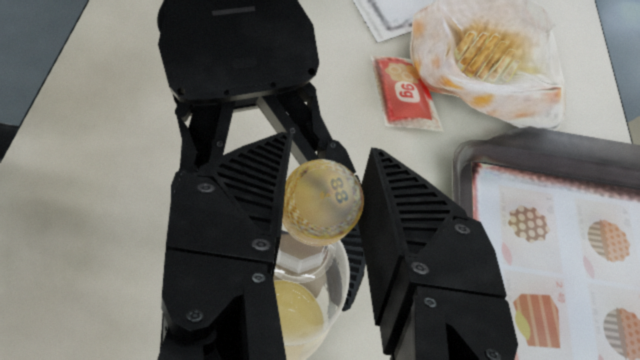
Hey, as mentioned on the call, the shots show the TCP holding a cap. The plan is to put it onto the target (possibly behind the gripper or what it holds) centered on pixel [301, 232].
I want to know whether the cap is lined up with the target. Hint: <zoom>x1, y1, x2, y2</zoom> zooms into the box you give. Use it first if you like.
<zoom>240, 130, 400, 290</zoom>
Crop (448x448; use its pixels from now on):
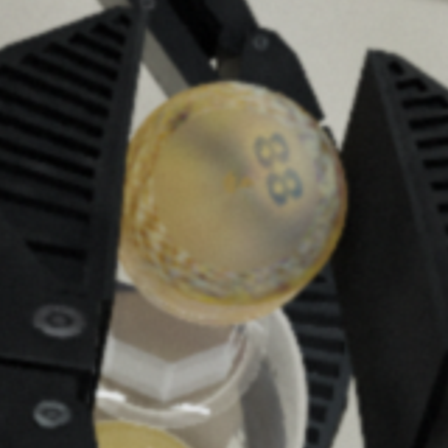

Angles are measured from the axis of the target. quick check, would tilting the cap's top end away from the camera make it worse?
no

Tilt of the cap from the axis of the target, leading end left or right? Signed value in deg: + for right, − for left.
-5

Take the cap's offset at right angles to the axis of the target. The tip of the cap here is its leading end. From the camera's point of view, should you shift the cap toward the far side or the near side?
The near side

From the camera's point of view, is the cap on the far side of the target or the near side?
The far side

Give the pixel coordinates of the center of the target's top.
(172, 287)

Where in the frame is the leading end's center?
(217, 217)

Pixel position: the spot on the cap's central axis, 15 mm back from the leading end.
(234, 191)

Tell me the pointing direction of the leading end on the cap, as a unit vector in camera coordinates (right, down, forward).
[-0.15, 0.28, 0.95]

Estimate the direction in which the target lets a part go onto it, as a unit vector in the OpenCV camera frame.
[-0.11, 0.48, 0.87]

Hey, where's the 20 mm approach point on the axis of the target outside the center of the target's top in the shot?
(184, 227)

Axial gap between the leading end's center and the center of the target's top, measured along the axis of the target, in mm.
5.5 mm

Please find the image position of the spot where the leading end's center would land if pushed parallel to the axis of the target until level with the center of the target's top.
(213, 233)

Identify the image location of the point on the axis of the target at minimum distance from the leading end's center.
(175, 271)
